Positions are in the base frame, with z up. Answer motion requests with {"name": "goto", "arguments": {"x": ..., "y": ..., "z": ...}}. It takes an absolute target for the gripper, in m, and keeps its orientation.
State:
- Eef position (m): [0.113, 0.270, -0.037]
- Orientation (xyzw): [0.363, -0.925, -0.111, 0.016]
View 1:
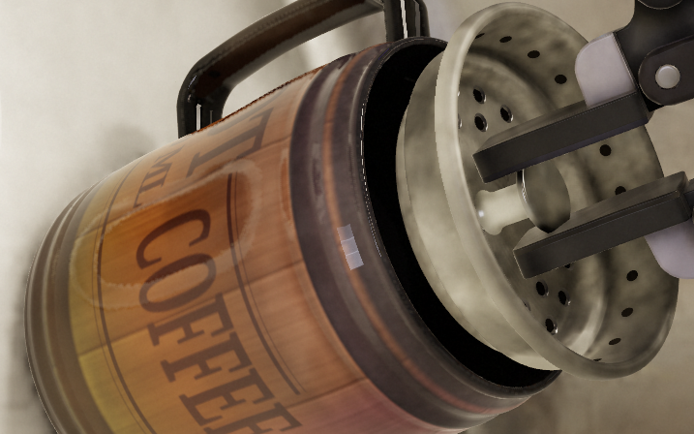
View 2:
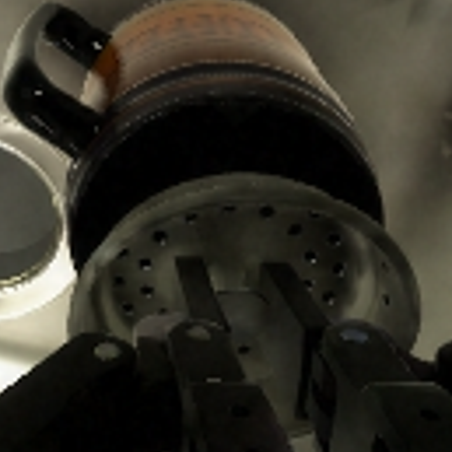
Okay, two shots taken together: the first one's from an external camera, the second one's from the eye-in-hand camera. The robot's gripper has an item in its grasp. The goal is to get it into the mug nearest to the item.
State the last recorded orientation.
[0.363, -0.925, -0.111, 0.016]
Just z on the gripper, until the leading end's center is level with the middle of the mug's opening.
{"name": "goto", "arguments": {"x": 0.113, "y": 0.270, "z": -0.041}}
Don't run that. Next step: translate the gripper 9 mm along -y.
{"name": "goto", "arguments": {"x": 0.113, "y": 0.261, "z": -0.037}}
